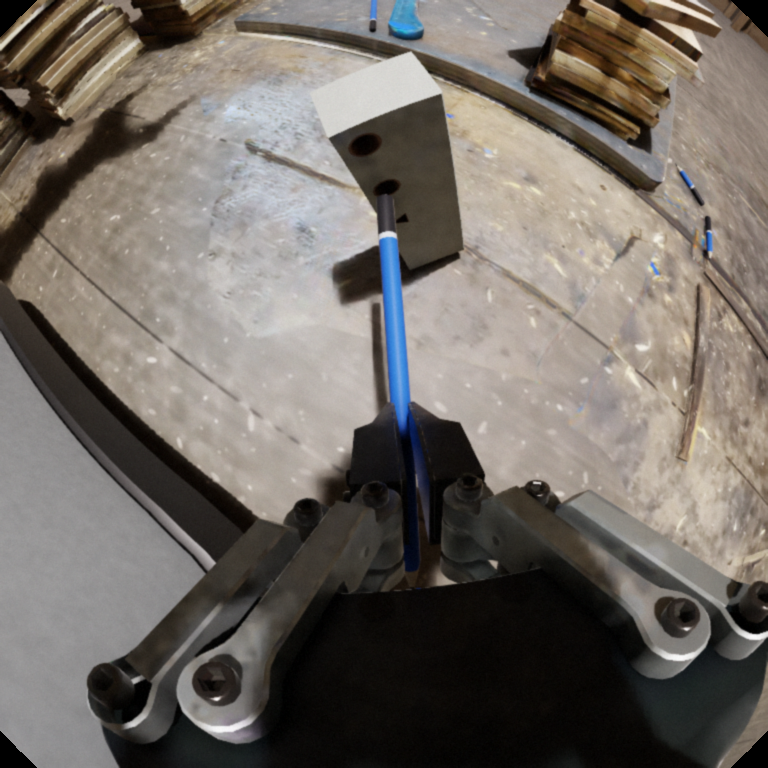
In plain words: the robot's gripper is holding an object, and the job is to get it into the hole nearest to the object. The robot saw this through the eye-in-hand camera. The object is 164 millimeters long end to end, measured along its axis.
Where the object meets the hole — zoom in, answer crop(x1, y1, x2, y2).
crop(340, 140, 440, 240)
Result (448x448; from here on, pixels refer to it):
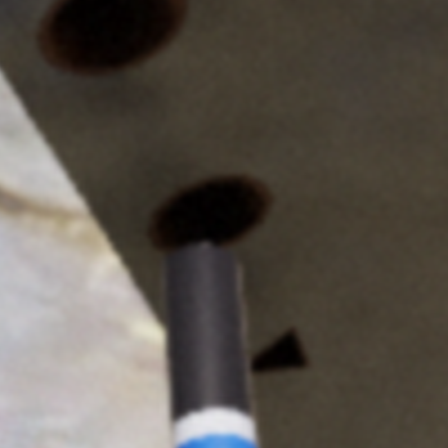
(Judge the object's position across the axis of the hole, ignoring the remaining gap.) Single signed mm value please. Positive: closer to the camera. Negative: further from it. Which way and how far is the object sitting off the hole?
2.7
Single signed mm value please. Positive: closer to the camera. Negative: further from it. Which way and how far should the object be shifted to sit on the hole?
-2.7
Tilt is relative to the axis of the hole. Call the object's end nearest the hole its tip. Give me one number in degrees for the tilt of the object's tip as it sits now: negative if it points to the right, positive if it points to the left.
-14°
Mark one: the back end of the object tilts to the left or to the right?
left
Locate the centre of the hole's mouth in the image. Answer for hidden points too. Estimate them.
[210, 216]
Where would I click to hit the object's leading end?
[198, 254]
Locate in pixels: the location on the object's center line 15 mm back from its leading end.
[209, 383]
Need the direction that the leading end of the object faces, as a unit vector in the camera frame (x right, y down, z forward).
[-0.07, -0.99, 0.09]
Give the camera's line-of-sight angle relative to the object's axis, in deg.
55
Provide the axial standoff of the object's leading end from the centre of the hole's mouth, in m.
0.0056
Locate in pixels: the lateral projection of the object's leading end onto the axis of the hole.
[228, 258]
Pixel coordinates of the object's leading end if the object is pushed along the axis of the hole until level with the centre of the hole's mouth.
[180, 212]
